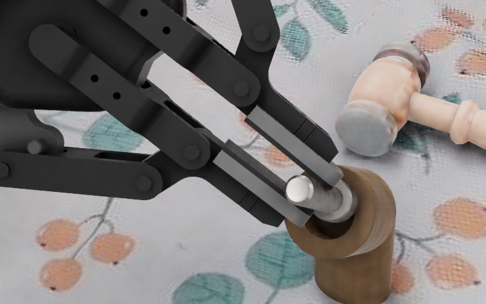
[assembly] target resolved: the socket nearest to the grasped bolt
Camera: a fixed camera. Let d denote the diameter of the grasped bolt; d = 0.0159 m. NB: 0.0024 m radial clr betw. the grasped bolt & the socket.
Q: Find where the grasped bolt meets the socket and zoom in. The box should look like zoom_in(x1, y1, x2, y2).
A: zoom_in(250, 144, 410, 304)
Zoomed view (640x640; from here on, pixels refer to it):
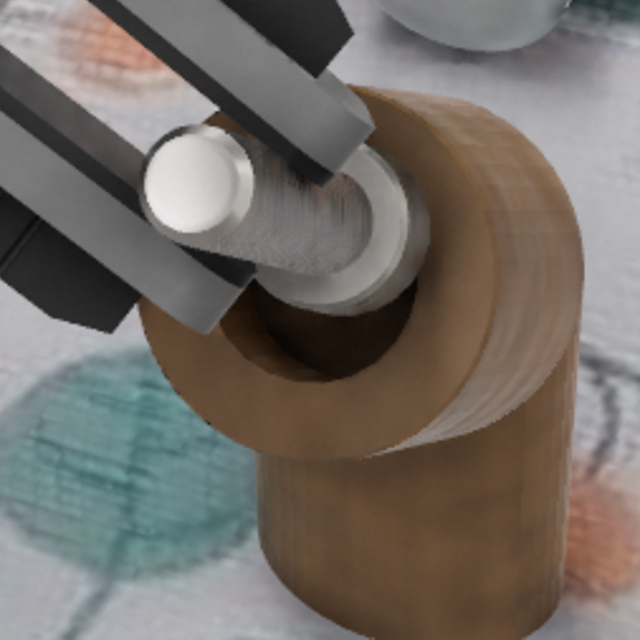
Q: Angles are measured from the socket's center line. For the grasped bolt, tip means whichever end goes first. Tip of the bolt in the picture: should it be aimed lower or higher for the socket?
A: higher
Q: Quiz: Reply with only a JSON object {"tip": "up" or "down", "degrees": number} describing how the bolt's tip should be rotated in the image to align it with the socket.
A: {"tip": "up", "degrees": 4}
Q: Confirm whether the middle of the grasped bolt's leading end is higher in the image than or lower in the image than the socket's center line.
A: Higher
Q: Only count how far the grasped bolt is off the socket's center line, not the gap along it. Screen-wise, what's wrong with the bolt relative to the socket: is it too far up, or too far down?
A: It's too far up on the screen.
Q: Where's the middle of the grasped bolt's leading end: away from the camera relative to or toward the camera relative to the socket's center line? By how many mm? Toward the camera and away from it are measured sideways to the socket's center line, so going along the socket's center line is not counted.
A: 4 mm toward
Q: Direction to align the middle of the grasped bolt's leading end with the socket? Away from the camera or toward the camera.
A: Away
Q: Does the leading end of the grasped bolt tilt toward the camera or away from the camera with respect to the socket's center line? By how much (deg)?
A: 3° away
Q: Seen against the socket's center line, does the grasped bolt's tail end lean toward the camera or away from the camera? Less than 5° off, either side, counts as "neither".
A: neither
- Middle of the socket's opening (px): (310, 271)
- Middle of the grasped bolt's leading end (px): (347, 229)
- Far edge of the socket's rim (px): (205, 275)
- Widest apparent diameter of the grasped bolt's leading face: 173 px
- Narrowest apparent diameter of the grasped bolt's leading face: 167 px
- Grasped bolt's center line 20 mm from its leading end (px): (290, 212)
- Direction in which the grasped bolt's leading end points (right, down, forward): [0.35, 0.13, 0.93]
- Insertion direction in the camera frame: [0.40, 0.05, 0.92]
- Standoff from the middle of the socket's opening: 2 mm
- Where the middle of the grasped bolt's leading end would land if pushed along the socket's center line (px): (354, 229)
